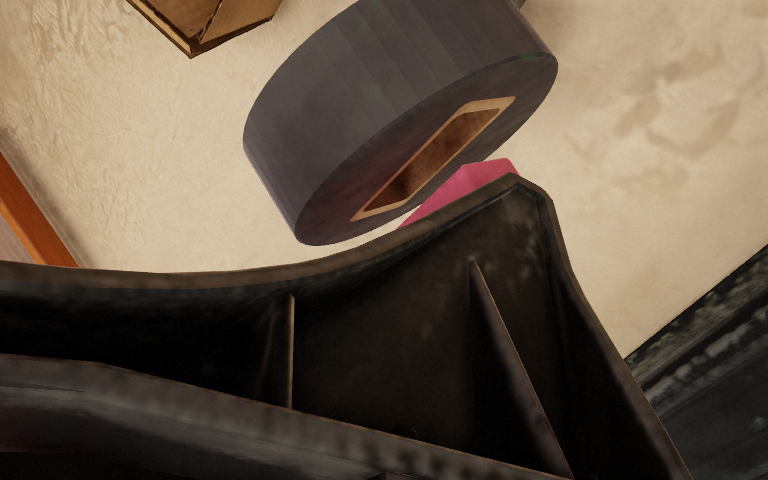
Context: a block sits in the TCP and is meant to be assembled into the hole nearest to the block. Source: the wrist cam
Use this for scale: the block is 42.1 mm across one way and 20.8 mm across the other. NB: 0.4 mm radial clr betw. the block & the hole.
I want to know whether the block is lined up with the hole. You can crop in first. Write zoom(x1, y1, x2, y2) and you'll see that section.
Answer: zoom(260, 40, 530, 310)
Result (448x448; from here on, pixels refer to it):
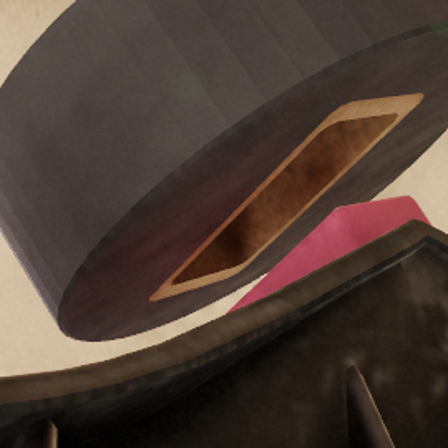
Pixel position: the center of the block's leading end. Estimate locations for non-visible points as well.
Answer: (293,273)
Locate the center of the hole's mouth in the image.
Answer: (280,203)
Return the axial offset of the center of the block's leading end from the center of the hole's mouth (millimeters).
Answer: 11 mm
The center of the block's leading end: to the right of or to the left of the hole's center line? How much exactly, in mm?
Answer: left, 5 mm
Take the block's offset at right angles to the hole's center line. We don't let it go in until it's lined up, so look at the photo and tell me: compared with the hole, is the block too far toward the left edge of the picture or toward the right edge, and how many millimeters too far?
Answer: Toward the left edge, 5 mm
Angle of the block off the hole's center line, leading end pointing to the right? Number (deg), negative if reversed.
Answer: +3
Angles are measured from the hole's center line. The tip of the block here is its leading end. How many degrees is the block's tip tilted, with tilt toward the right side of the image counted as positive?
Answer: 3°
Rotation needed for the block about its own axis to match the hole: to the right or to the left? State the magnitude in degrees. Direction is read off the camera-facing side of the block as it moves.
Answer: right, 3°
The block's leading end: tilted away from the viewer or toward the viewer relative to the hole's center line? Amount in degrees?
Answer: away, 4°
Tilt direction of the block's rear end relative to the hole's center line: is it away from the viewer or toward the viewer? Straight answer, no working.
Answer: toward
